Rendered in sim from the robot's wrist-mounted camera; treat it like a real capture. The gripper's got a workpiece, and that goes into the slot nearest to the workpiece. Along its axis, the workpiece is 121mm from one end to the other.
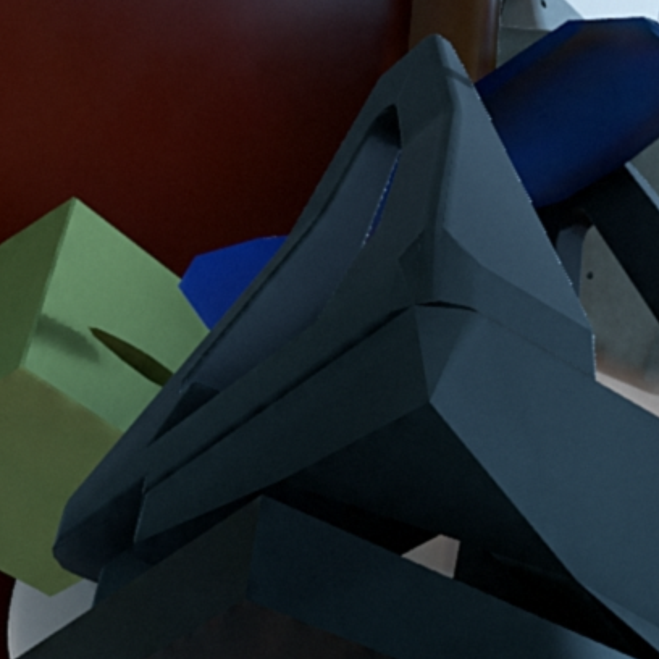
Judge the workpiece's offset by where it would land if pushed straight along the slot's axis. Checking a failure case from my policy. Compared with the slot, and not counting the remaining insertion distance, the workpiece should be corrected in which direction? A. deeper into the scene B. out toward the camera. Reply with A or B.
A

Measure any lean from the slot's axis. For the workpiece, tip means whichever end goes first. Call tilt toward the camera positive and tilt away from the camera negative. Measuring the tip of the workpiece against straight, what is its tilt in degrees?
-21°
